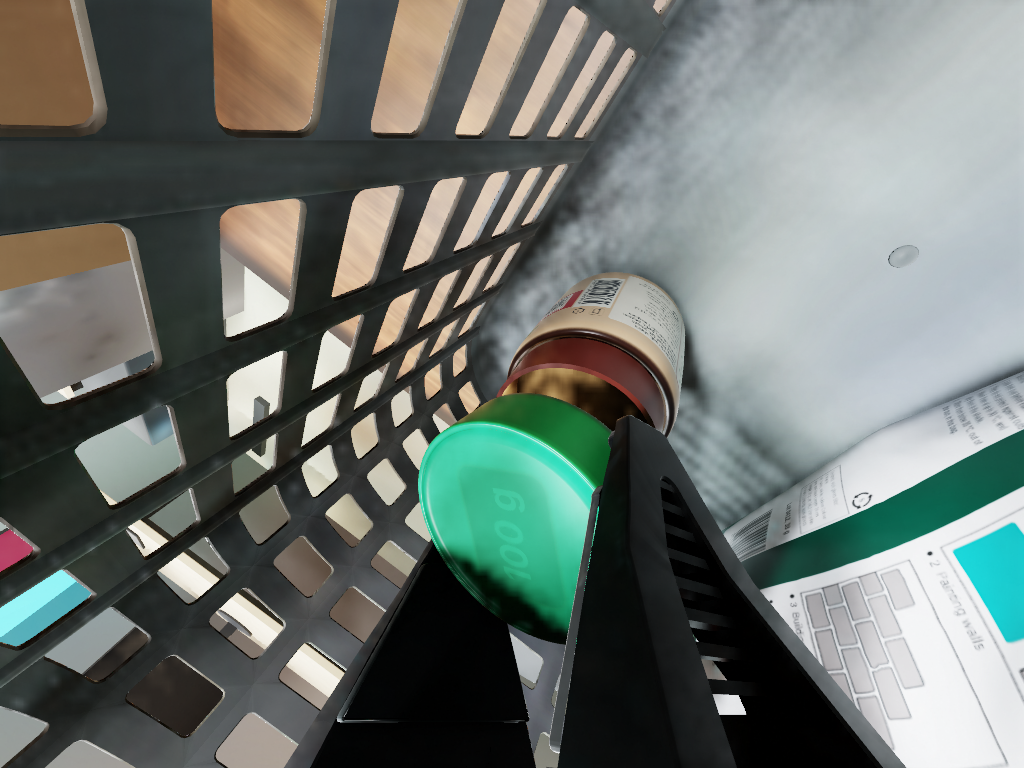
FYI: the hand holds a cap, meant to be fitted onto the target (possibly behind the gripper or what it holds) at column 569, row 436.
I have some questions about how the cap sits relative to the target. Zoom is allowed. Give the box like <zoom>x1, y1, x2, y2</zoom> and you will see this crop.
<zoom>350, 240, 760, 650</zoom>
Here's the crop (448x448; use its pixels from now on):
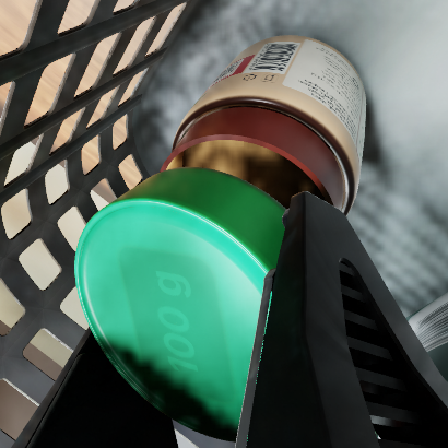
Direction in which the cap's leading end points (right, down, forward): [0.53, -0.31, 0.79]
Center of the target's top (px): (239,214)
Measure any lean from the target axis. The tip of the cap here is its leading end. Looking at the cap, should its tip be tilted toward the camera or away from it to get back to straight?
toward
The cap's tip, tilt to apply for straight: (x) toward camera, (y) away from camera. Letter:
x
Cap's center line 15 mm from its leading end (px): (183,313)
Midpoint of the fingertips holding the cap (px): (199,263)
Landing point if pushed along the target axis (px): (238,220)
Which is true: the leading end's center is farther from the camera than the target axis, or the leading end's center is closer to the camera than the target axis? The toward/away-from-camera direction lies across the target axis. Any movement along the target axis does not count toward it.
Farther
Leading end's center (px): (211,280)
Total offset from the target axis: 2.9 mm
